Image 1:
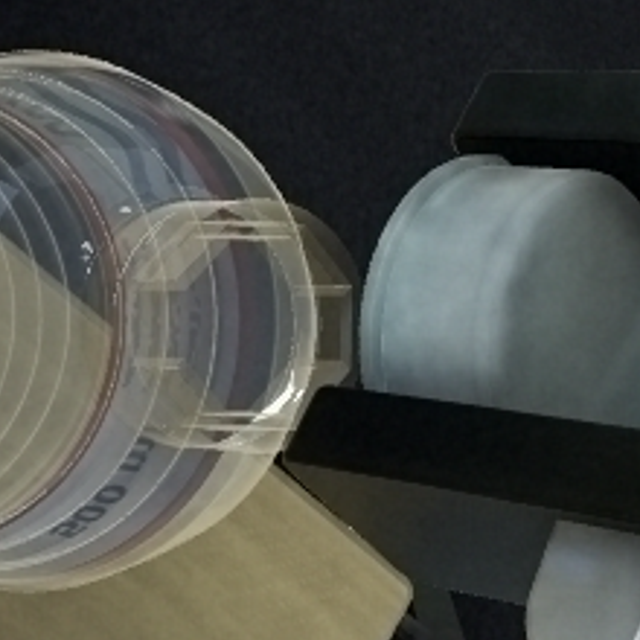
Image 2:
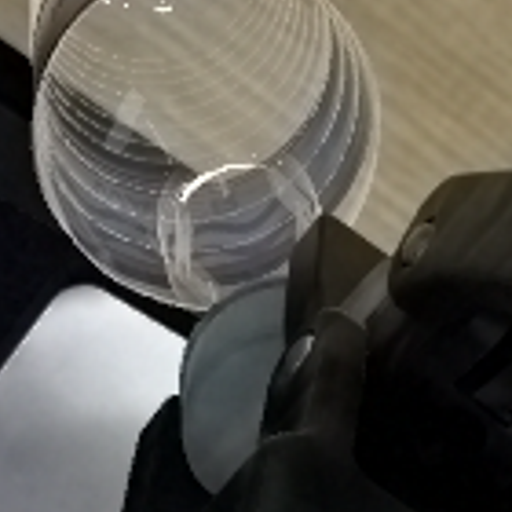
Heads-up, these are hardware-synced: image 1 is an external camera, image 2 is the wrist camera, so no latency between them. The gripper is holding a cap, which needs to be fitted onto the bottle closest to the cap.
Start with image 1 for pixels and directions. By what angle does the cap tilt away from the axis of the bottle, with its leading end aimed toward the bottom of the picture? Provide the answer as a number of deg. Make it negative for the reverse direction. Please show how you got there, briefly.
Leading end at [475, 327]
10 mm back along its center line: [570, 335]
If it were straight, that would be at [554, 329]
The difference has a component of 6.1 px toward the bottom of the picture
At about 12.39 px/mm, that's 6.1 / 12.39 = 0.5 mm
Its tail end leans asin(0.5 / 10) = 3° that way, so its leading end points toward the top of the picture
Final answer: -3
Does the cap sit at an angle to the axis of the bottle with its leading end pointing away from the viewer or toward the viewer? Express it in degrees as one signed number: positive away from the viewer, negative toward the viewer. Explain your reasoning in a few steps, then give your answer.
If it were straight, the cap would be seen about 39° from end-on
It's seen about 51° from end-on
Its tail end leans 51 - 39 = 12° away from the viewer, so its leading end points toward the viewer
Final answer: -12
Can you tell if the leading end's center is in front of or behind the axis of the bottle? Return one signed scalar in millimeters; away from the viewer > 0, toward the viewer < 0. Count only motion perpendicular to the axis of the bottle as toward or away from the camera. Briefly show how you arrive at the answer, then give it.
Image 1: leading end at [475, 327], bottle at [266, 326]
Image 2: leading end at [293, 380], bottle at [249, 254]
Let g be the gap along the axis, d the offset away from image 1's camera, and s the offset downward in image 1
s ≈ -0.3 mm
In image 1 it looks 17.6 mm out along the axis: 0.54 g + 0.84 d = 17.6
In image 2 it looks 16.6 mm out along the axis: 0.49 g - 0.29 d - 0.82 s = 16.6
Solving: g = 33.2 mm, d = -0.4 mm
Final answer: -0.4
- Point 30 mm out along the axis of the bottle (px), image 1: [456, 330]
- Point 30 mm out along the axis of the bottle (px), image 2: [284, 364]
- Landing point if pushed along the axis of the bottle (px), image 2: [253, 255]
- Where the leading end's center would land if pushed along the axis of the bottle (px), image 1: [261, 323]
